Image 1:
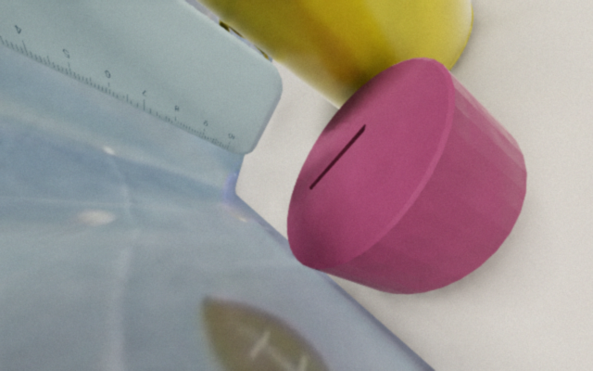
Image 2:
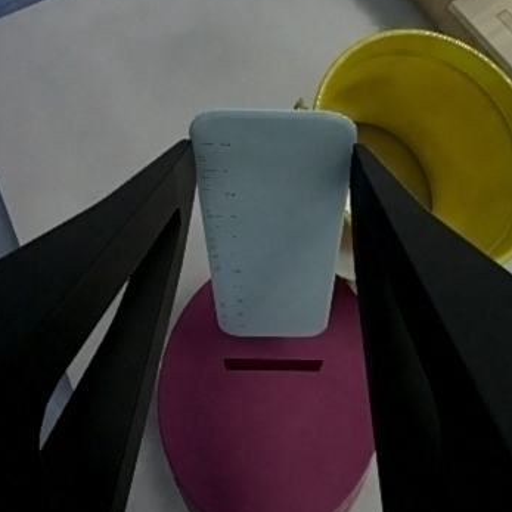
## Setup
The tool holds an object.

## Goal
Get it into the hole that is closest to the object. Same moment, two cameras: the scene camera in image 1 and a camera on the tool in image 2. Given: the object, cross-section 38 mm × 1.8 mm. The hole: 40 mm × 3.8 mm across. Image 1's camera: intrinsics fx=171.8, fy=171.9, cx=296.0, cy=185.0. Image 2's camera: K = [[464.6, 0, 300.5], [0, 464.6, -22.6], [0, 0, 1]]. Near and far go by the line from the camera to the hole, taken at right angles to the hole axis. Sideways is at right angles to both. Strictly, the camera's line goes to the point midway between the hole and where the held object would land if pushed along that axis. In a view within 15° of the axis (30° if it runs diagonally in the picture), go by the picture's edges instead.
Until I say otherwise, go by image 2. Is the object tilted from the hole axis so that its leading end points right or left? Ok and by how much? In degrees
Left, 1 deg

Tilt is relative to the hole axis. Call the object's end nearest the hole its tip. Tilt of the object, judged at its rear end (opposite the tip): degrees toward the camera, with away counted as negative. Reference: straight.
3°

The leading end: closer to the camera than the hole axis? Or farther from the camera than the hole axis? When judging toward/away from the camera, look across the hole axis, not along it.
Closer

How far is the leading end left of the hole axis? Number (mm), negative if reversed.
-0.3
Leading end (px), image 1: [266, 126]
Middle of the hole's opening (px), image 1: [333, 162]
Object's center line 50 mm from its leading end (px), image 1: [106, 36]
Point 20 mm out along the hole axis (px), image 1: [295, 140]
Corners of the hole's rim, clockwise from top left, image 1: [364, 124], [367, 128], [309, 191], [309, 187]
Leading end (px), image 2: [272, 335]
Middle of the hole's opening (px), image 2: [272, 365]
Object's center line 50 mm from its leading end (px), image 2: [272, 268]
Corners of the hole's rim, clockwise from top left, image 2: [223, 358], [322, 360], [322, 371], [222, 370]
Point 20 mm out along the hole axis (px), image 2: [272, 342]
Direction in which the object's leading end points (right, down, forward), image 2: [-0.03, 0.83, 0.56]
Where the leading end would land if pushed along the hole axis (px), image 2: [274, 374]
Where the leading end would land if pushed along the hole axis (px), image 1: [335, 165]
